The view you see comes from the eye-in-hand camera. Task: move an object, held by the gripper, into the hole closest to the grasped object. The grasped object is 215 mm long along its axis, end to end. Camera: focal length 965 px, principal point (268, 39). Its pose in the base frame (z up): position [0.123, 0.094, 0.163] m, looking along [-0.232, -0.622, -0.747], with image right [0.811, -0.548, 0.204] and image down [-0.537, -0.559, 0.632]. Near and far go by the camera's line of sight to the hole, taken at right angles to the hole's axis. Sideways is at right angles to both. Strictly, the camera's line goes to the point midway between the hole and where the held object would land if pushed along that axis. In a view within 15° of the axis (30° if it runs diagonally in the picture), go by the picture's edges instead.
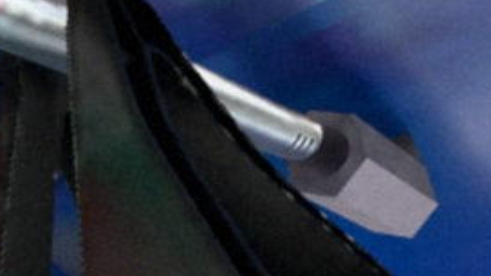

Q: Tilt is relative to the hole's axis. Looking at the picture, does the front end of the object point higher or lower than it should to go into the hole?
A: higher

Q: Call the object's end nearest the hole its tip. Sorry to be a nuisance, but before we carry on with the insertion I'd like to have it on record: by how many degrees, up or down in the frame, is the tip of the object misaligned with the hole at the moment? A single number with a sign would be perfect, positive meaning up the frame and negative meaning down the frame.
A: +4°

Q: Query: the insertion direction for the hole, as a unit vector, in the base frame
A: [0.00, -0.96, -0.29]

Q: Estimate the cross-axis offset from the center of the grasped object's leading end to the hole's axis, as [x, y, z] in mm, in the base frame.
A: [0.7, -0.4, 1.4]

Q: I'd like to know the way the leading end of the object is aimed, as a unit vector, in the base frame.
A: [0.05, -0.94, -0.35]

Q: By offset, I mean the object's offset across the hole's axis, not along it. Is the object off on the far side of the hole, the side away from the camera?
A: Yes

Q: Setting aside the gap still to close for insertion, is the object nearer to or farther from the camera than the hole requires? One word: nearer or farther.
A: farther

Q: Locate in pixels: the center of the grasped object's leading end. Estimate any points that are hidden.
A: (302, 139)

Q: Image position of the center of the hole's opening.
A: (322, 152)

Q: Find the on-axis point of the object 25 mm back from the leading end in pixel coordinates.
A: (240, 113)

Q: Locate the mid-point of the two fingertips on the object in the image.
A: (72, 20)

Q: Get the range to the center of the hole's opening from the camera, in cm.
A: 20.4 cm

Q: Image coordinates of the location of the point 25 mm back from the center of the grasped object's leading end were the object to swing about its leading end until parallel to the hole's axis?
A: (242, 103)

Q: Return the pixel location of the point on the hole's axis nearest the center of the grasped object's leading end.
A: (308, 143)

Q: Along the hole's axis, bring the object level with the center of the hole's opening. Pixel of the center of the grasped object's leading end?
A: (317, 148)

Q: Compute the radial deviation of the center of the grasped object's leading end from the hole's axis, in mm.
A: 1.7
